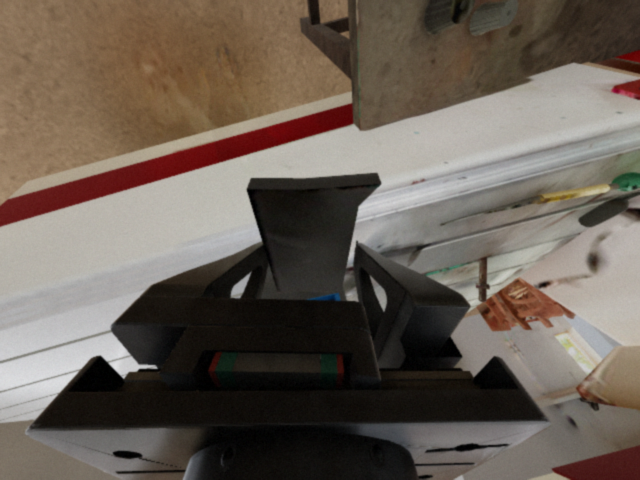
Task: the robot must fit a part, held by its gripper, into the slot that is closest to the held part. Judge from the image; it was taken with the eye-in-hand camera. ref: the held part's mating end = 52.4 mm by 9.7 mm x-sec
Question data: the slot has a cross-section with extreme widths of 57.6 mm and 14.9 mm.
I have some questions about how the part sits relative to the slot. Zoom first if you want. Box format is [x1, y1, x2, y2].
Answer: [190, 160, 410, 380]
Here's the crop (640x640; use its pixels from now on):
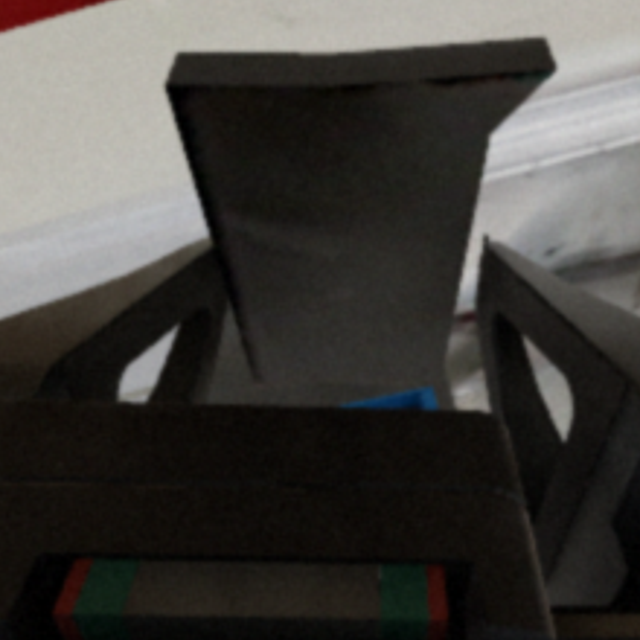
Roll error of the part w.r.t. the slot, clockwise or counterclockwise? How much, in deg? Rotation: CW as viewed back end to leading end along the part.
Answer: 11° clockwise
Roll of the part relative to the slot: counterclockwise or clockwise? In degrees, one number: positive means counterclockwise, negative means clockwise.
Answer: -11
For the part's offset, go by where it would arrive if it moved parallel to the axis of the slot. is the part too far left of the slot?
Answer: no
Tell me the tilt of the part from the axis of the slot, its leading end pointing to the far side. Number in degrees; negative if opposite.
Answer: -4
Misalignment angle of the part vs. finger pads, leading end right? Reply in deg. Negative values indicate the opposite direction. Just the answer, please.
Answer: +5
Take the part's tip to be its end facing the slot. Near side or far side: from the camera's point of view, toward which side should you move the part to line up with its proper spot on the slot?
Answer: Far side
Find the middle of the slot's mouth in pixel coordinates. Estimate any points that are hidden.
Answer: [352, 425]
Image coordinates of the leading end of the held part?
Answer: [348, 369]
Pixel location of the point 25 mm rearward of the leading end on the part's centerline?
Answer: [341, 320]
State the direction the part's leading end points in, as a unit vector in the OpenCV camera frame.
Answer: [0.03, 0.67, 0.74]
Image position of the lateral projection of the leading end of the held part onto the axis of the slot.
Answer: [337, 346]
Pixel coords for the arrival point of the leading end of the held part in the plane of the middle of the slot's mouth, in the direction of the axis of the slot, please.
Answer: [360, 445]
